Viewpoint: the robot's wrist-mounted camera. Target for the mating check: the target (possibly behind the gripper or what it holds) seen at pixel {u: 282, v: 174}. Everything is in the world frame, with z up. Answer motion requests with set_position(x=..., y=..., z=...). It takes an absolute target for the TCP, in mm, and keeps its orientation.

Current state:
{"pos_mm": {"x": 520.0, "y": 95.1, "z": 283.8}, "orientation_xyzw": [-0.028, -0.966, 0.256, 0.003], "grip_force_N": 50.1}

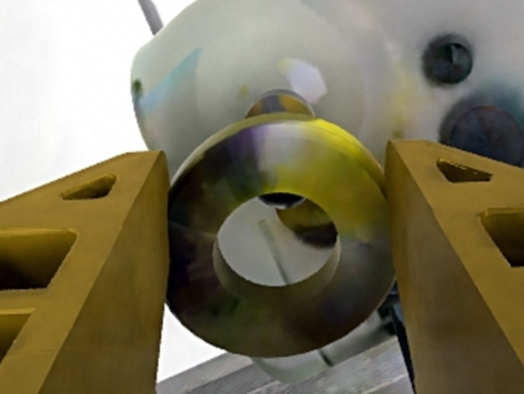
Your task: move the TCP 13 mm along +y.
set_position(x=520.0, y=108.1, z=283.8)
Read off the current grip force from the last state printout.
50.1 N
